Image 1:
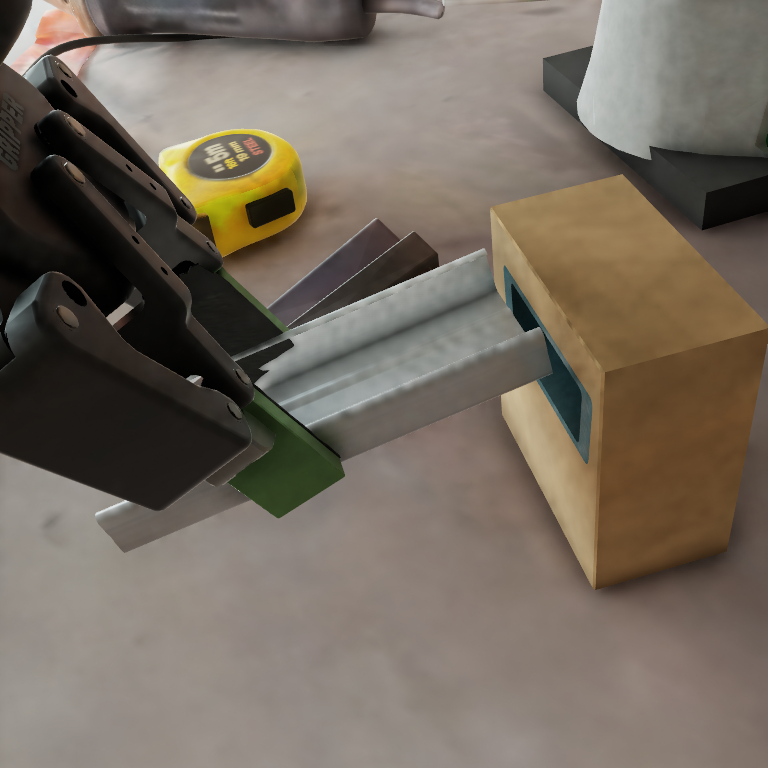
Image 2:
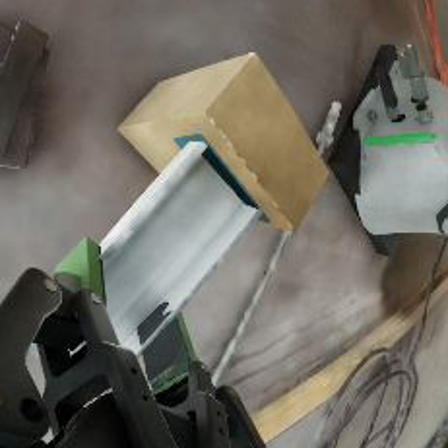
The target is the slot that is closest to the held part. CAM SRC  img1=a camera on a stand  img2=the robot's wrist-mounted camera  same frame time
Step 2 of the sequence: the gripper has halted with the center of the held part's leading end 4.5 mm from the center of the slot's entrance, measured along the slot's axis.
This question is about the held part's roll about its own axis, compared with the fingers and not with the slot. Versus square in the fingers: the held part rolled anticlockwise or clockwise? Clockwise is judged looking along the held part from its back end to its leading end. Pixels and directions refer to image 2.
anticlockwise
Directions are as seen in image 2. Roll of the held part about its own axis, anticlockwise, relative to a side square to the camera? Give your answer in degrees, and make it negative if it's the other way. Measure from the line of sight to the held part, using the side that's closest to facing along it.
-28
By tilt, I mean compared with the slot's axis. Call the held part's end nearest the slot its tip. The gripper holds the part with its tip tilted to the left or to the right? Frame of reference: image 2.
The tip is tilted to the right.
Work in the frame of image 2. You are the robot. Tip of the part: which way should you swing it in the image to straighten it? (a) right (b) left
b
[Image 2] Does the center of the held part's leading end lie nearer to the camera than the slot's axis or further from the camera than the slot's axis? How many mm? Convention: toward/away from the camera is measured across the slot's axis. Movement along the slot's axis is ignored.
nearer, 16.6 mm
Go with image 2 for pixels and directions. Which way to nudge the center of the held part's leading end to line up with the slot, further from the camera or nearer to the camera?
further
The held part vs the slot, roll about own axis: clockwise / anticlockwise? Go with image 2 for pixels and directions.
anticlockwise
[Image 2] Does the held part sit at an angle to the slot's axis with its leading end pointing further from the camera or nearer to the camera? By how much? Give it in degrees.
nearer, 9 degrees
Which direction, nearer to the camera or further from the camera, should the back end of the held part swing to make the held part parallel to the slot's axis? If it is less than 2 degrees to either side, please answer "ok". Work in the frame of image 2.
nearer
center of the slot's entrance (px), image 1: [544, 360]
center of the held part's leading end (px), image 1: [517, 308]
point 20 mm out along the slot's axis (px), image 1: [478, 378]
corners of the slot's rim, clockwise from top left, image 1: [511, 281], [581, 391], [580, 448], [513, 335]
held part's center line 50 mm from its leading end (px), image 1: [356, 376]
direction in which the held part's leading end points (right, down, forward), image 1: [0.92, -0.39, -0.01]
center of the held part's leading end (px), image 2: [226, 176]
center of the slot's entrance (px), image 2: [223, 181]
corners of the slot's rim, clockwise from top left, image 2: [180, 145], [206, 144], [263, 215], [236, 210]
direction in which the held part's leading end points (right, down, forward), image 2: [0.65, -0.76, 0.07]
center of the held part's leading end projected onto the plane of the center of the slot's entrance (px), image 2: [231, 170]
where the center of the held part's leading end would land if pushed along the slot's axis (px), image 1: [532, 305]
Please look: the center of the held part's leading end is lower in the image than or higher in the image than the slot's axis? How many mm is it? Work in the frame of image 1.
higher, 16.4 mm
